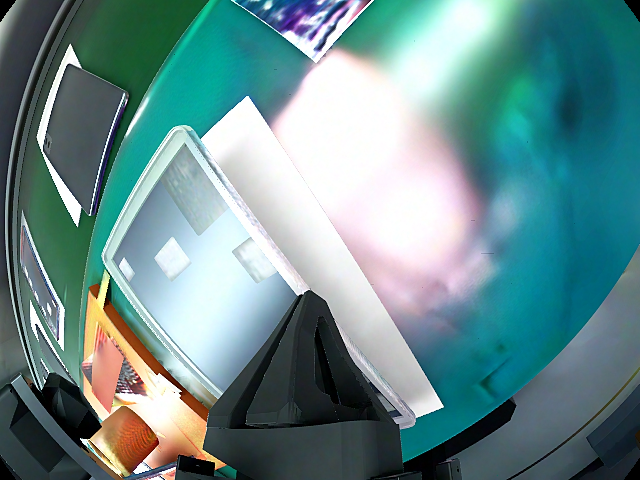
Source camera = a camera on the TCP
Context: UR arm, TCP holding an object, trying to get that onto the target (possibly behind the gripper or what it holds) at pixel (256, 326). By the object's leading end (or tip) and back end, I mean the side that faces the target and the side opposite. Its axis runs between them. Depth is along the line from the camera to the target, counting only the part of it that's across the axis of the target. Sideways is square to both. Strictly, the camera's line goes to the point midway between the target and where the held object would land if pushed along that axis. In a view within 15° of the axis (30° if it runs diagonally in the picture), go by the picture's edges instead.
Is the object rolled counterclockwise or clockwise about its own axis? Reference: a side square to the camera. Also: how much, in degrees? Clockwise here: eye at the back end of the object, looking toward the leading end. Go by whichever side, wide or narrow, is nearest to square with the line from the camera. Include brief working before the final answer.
Across its leading end, its midline runs from [132, 203] to [333, 431]
Square to the camera, that would run from [121, 238] to [368, 422]
So it's rolled about 19° clockwise
=> clockwise, 19°
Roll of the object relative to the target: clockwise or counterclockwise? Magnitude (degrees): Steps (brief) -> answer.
Across its leading end, its midline runs from [132, 203] to [333, 431]
Matched to the target, that would run from [133, 202] to [332, 431]
So it's rolled about 1° counterclockwise
=> counterclockwise, 1°
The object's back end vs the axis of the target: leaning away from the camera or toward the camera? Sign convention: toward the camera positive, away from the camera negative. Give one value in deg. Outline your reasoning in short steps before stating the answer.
If it were straight, the object would be seen about 45° from end-on
It's seen about 56° from end-on
Its back end leans 56 - 45 = 11° away from the camera, so its leading end points toward the camera
=> -11
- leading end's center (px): [236, 341]
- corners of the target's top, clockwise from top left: [247, 95], [444, 407], [275, 450], [119, 234]
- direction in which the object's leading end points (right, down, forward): [0.26, -0.38, 0.89]
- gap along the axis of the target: 28.1 mm
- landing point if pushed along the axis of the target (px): [252, 324]
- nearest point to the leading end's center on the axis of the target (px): [240, 343]
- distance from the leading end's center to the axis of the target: 3.3 mm
